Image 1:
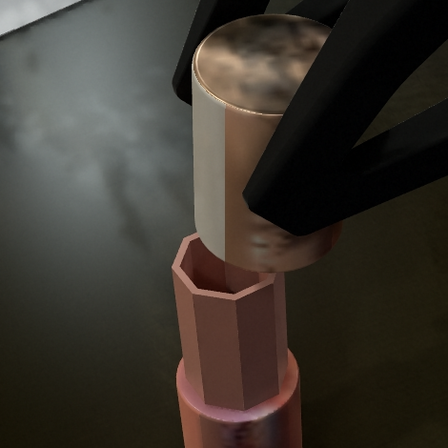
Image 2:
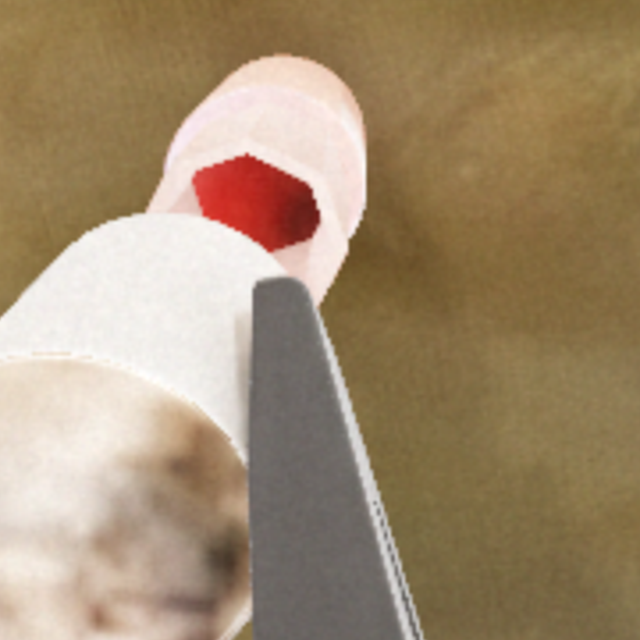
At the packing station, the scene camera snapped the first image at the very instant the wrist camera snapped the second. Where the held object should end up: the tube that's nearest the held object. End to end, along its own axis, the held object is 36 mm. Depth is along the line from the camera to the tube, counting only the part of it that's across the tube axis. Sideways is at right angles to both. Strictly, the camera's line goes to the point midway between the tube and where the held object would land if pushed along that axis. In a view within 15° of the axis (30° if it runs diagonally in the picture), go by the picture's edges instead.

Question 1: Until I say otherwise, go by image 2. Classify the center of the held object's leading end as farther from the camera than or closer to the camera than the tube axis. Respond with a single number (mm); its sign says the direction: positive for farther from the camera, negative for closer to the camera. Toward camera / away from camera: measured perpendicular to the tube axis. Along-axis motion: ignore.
8.7

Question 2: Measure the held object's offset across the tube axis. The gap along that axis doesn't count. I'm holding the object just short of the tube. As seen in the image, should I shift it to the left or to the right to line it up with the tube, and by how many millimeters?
To the right, 2.0 mm

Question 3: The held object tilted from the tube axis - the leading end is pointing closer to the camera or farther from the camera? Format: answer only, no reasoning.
closer

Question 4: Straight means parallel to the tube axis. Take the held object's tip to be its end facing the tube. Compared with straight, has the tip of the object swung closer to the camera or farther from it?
closer

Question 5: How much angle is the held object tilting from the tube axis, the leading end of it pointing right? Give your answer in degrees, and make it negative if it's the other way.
1
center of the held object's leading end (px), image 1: [268, 221]
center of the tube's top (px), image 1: [227, 259]
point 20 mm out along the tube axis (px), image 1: [220, 179]
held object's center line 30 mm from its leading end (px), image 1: [273, 88]
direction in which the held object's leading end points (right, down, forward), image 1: [0.06, 0.70, 0.71]
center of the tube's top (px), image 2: [241, 241]
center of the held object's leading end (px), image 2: [171, 348]
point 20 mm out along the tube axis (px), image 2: [221, 293]
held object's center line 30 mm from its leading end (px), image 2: [91, 495]
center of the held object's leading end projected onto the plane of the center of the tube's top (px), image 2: [189, 310]
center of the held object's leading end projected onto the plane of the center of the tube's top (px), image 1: [271, 272]

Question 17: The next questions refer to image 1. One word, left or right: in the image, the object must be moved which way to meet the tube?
left
